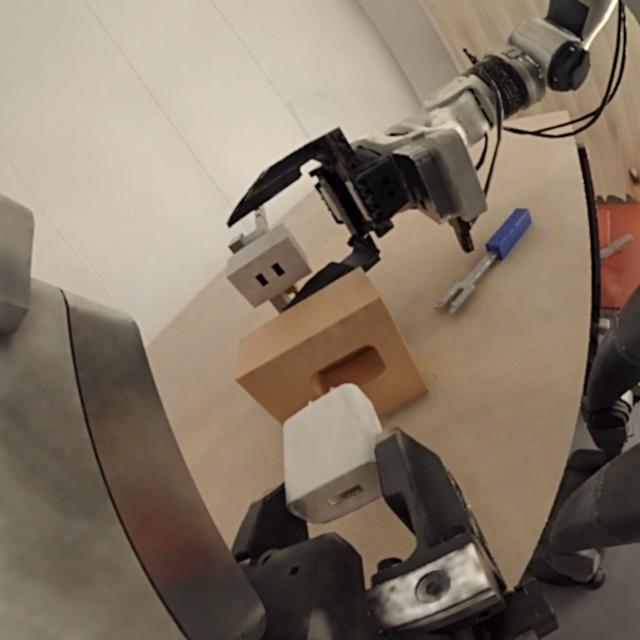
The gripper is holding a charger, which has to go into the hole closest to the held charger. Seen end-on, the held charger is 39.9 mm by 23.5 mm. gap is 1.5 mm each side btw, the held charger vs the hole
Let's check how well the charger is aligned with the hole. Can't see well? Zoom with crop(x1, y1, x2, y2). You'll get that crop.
crop(160, 230, 470, 540)
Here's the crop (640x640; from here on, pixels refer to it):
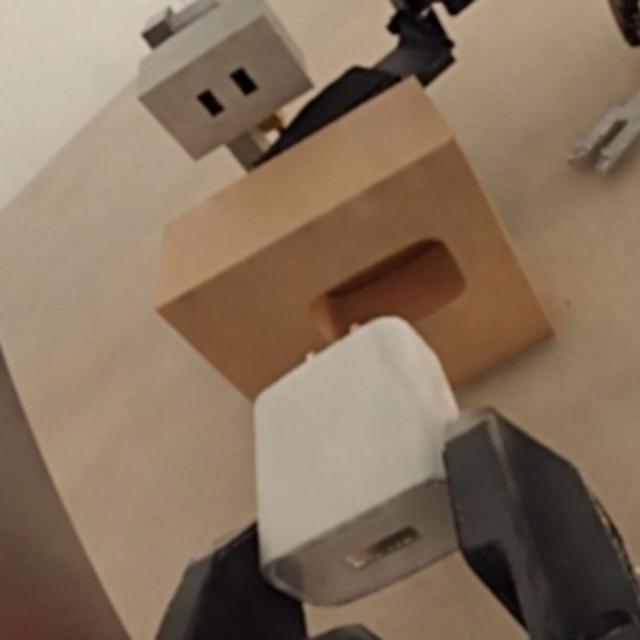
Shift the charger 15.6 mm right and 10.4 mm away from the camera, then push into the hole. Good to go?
No. Swing the charger's back end 6.7° away from the camera, pivoting on its leading end. Turn it 5.5° clockwise, as seen from its back end. Then make that move, and slide it straight in.
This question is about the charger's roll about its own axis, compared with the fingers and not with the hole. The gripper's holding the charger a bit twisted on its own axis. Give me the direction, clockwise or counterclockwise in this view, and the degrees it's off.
Counterclockwise, 4.0°
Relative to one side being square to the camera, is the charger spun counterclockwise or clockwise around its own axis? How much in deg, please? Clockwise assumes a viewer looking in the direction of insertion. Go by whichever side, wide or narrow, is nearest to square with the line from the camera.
Counterclockwise, 27.3°
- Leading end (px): (337, 344)
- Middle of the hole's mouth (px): (388, 298)
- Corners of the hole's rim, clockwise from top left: (297, 304), (436, 228), (474, 290), (345, 359)
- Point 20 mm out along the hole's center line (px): (404, 347)
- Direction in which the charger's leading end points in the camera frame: [-0.11, -0.39, 0.91]
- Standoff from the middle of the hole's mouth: 23.0 mm
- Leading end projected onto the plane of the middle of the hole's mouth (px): (325, 285)
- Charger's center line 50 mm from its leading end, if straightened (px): (376, 521)
